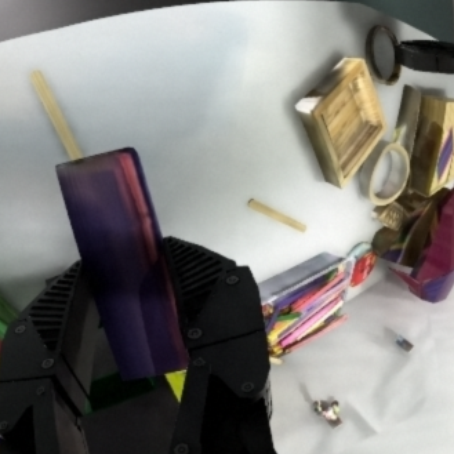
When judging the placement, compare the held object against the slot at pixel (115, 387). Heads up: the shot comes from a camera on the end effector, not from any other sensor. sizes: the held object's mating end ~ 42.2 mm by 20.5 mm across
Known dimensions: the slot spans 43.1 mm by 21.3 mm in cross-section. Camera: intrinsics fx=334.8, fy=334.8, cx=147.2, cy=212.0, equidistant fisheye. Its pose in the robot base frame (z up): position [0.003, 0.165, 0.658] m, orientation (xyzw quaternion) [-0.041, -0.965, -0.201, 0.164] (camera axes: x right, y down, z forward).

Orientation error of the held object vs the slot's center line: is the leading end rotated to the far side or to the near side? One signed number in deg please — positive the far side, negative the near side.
-13.0
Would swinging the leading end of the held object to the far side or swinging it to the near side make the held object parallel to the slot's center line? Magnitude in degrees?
far side, 13.0°
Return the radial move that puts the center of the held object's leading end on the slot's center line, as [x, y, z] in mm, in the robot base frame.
[28.1, 5.9, -4.0]
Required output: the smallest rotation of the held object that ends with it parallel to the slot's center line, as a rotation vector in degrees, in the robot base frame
[-13, -3, 2]
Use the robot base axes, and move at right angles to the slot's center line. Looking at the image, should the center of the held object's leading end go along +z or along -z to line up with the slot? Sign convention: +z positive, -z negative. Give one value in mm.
-4
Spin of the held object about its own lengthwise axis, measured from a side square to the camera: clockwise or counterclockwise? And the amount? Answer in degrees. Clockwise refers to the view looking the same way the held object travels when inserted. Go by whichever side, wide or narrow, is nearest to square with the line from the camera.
clockwise, 8.8°
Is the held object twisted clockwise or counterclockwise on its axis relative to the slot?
clockwise
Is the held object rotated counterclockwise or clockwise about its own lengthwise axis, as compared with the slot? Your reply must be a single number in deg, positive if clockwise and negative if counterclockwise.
+16.0
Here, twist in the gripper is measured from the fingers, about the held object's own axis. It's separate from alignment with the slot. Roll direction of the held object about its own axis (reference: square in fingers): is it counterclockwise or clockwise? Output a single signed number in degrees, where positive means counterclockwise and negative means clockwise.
+0.3
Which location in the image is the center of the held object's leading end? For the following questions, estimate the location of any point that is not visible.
(159, 366)
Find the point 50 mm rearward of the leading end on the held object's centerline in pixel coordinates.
(137, 293)
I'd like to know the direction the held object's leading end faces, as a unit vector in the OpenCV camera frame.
[0.24, 0.94, 0.24]
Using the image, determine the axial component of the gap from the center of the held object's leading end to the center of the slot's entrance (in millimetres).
9 mm
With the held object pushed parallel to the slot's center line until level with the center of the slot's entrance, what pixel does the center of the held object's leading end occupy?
(162, 374)
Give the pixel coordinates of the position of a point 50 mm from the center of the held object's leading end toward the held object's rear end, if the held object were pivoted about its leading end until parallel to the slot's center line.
(140, 306)
